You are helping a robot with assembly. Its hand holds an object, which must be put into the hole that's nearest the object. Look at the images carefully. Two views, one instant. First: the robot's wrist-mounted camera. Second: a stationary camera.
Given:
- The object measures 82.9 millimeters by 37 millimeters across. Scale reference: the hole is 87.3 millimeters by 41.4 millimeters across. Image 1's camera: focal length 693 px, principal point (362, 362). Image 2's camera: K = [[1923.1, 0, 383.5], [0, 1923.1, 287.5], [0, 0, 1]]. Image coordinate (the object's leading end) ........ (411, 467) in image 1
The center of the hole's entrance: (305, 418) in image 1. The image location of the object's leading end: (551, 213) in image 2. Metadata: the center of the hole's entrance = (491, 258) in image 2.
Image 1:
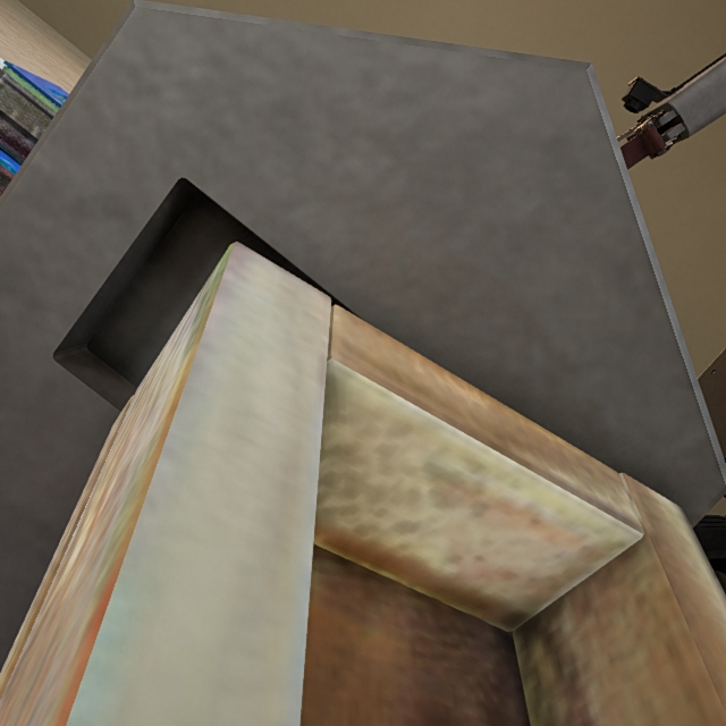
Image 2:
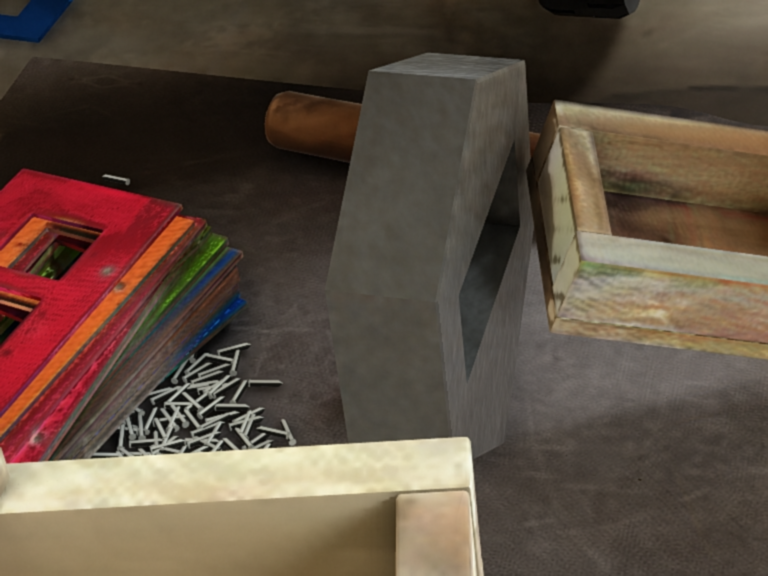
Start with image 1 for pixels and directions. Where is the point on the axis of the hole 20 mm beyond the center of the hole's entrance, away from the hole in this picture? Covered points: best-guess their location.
(287, 449)
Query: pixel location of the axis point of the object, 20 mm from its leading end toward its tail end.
(420, 573)
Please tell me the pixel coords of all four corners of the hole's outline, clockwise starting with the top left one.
(181, 174), (564, 481), (419, 642), (50, 357)
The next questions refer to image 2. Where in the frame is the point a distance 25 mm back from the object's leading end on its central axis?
(617, 222)
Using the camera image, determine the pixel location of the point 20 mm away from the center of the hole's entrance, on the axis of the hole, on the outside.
(546, 264)
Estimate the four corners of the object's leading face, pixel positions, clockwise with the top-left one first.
(553, 97), (580, 260), (548, 333), (525, 170)
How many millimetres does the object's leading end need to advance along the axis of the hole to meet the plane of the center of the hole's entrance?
18.6 mm
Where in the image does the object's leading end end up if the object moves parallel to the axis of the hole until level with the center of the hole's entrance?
(500, 208)
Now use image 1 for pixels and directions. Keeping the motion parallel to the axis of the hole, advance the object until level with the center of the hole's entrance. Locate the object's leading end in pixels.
(410, 436)
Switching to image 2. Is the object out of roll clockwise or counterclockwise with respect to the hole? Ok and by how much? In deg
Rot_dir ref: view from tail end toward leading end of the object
3° counterclockwise
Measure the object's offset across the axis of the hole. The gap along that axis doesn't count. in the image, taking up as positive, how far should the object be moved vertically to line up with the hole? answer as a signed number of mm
-18.2 mm
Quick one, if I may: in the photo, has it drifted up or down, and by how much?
Up, 18.2 mm
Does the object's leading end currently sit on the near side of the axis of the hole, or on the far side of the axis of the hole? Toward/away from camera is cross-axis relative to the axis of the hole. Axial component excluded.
Far side
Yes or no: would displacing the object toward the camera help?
Yes
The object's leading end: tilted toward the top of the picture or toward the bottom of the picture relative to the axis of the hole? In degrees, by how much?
2° up
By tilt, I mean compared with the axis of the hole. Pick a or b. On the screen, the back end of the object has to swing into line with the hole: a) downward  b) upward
b
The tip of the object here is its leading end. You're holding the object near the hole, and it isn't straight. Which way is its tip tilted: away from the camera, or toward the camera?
toward
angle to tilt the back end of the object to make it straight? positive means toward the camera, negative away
+26°
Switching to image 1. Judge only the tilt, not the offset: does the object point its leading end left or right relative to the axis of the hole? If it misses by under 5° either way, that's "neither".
neither
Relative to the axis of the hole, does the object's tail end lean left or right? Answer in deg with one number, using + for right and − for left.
+3
